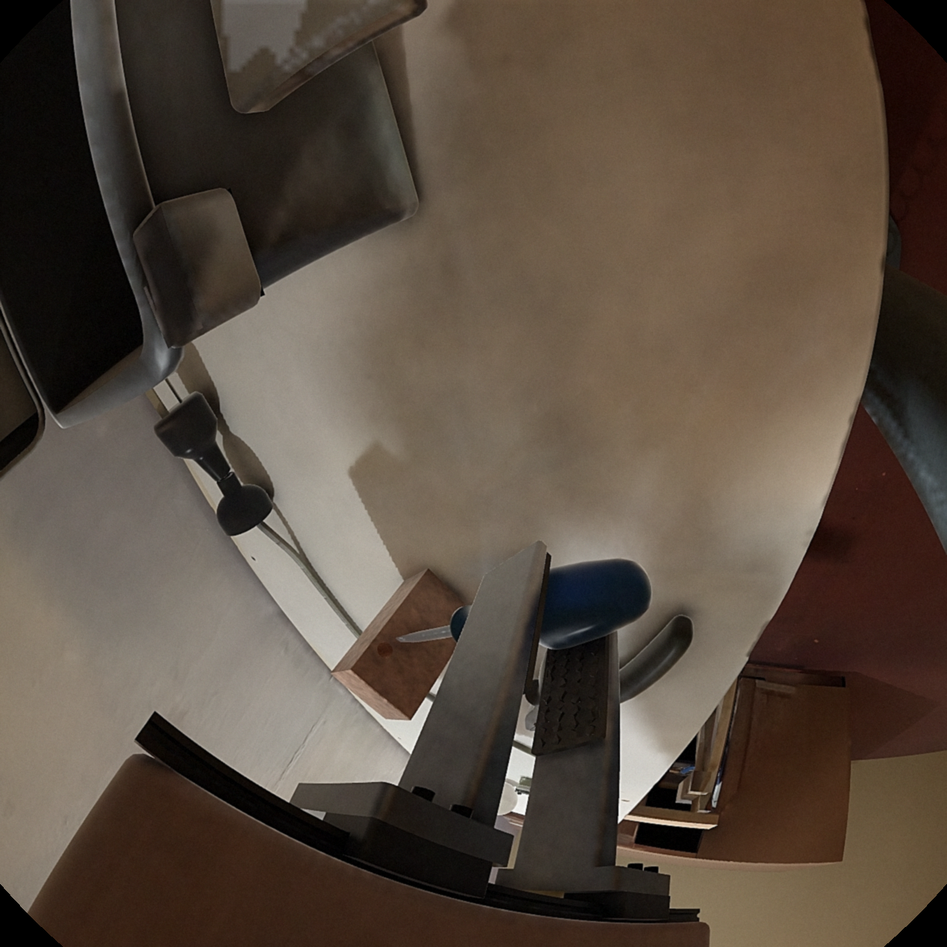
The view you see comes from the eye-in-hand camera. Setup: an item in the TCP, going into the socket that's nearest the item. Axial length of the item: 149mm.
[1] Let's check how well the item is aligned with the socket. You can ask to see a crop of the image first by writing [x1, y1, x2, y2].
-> [340, 600, 440, 700]
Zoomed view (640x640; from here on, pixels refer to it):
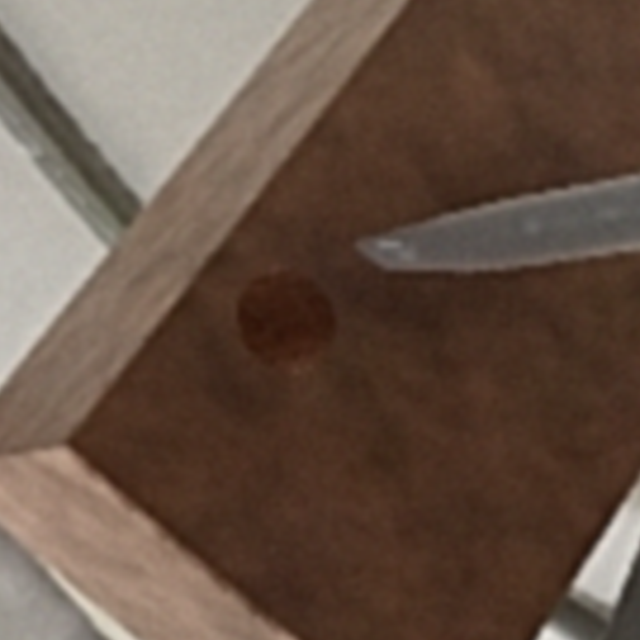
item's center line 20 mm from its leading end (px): [485, 237]
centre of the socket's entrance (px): [286, 319]
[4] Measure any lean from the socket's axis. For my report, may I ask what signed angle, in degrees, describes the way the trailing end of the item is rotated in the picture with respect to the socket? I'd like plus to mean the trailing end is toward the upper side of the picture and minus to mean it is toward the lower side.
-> -3°
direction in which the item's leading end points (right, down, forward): [-0.57, 0.39, 0.72]
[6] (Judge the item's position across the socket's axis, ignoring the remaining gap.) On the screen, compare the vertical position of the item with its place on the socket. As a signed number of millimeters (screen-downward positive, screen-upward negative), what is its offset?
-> -3.2 mm
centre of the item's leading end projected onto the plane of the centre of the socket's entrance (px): [368, 258]
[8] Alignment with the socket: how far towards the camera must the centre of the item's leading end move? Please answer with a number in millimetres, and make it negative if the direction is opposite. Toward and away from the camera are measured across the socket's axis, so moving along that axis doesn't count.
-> 9.0
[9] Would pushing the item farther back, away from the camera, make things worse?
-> Yes
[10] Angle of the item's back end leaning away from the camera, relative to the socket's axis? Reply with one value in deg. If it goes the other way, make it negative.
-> -3
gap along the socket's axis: 1.1 mm
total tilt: 4 degrees
